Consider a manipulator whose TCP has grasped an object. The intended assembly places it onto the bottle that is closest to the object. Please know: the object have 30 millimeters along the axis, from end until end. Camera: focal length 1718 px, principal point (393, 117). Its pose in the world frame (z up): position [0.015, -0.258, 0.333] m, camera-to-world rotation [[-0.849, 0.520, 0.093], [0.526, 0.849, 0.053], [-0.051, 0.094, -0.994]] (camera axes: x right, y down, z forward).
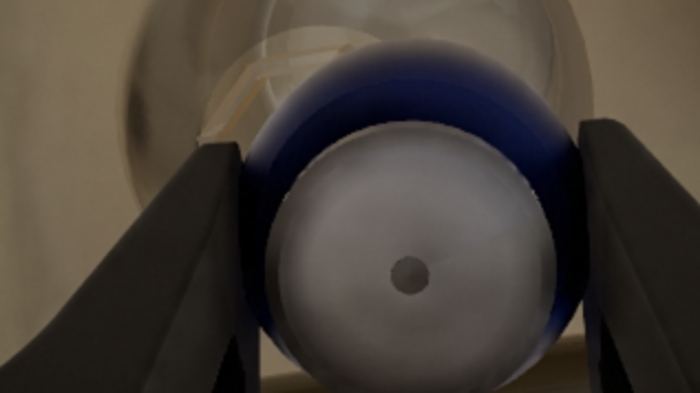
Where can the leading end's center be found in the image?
(415, 202)
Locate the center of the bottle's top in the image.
(311, 164)
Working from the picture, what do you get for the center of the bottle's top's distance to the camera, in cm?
15.6 cm
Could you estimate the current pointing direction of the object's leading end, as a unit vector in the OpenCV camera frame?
[0.02, -0.10, 0.99]
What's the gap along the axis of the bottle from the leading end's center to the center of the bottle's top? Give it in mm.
Unclear when looking along the axis: about 11 to 28 mm. A look from the side would help.
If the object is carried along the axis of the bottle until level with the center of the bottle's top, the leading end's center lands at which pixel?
(423, 173)
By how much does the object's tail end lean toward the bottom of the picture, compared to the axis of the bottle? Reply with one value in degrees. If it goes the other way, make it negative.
0
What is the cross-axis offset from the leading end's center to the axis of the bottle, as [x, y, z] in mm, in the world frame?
[8.1, -6.0, 0.0]
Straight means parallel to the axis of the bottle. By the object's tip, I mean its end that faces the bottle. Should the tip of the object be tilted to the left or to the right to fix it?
The tip should be tilted to the right.
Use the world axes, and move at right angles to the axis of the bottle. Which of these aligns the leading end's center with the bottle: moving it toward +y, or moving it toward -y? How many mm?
-y, 6.0 mm
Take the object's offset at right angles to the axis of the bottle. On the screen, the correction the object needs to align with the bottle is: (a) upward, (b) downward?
(a) upward
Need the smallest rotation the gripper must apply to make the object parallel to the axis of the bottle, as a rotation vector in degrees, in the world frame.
[1, 1, 0]
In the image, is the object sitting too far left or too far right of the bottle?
Right
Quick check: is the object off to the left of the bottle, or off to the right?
It's off to the right.
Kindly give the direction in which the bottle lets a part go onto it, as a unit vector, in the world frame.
[0.00, 0.00, -1.00]
